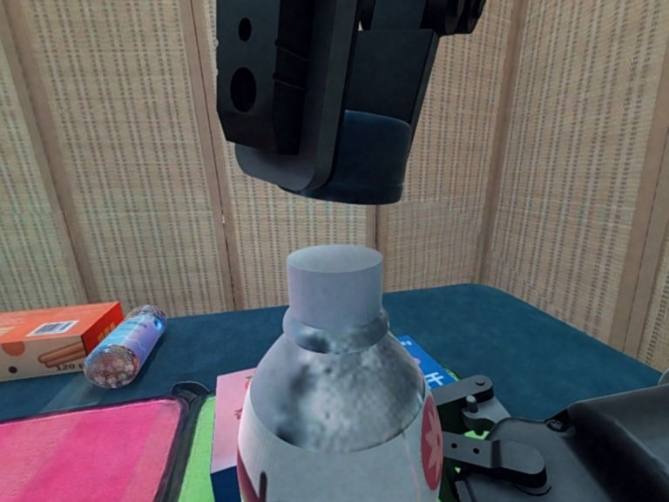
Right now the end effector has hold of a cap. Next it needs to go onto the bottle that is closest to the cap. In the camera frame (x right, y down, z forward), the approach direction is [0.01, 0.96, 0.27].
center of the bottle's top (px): (334, 255)
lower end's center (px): (339, 191)
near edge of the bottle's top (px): (334, 272)
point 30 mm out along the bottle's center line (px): (333, 142)
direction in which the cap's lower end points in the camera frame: [-0.12, 0.93, 0.35]
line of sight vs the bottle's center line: 73°
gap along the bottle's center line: 17.8 mm
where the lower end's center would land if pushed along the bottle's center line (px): (339, 257)
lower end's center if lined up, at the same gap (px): (333, 191)
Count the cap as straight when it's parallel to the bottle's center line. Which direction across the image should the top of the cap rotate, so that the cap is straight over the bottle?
Left
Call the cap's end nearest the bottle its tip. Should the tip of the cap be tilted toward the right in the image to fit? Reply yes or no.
yes
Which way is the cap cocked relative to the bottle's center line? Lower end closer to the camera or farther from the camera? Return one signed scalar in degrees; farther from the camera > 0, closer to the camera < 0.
5
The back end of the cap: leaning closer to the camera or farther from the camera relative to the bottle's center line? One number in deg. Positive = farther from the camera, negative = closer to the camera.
-5
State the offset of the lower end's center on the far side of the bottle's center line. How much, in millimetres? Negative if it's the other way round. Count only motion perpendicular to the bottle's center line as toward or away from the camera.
-1.2
